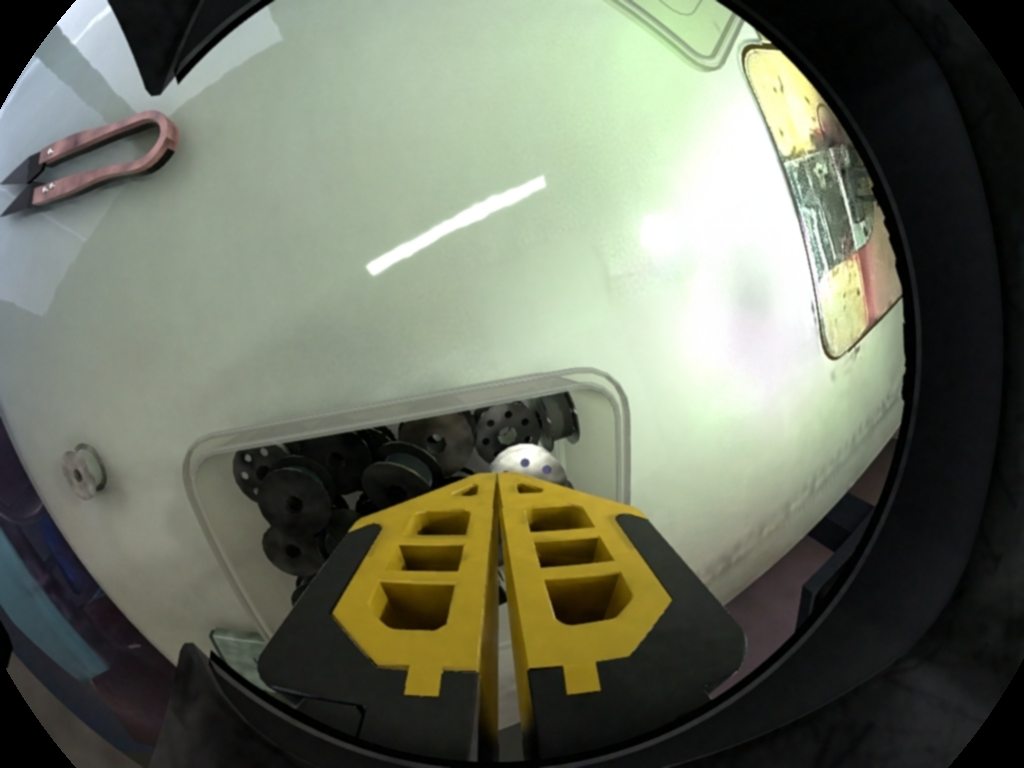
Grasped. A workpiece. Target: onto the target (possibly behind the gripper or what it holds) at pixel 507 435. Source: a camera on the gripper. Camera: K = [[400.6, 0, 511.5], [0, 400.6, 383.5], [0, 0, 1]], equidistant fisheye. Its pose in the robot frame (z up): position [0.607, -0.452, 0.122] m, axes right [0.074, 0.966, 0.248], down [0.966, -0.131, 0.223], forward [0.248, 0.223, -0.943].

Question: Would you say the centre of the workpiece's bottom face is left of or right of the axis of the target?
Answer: Right
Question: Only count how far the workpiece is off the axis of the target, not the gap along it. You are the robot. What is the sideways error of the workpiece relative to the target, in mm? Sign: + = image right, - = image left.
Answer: +1.3 mm
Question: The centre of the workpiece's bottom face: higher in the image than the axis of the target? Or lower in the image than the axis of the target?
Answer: Lower
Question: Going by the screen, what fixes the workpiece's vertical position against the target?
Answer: Bring it higher
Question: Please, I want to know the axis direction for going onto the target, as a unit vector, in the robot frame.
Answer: [0.00, 0.00, -1.00]
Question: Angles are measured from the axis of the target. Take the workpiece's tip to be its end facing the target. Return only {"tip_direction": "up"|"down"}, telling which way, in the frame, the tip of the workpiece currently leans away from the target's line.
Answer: {"tip_direction": "down"}
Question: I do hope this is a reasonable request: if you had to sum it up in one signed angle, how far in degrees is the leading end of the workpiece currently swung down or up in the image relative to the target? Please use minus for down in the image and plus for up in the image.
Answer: -13.6°
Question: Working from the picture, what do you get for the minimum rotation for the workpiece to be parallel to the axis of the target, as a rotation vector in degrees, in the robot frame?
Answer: [-9, 14, 0]
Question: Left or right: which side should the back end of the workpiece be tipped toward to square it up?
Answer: Right
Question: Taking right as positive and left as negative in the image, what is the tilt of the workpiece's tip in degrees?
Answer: 10.0°
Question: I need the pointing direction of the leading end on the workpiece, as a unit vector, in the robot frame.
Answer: [0.25, 0.16, -0.96]
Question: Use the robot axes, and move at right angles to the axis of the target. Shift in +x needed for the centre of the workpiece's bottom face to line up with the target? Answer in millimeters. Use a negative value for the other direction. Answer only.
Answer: -8.1
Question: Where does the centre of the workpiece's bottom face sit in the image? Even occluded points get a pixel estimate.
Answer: (524, 480)
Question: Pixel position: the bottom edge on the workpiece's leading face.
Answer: (525, 516)
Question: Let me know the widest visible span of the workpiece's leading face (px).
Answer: 75 px
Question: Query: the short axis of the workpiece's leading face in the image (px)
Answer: 71 px
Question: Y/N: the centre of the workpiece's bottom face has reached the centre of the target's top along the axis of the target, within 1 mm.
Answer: No
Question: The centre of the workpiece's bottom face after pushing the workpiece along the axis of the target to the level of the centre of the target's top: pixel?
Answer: (511, 459)
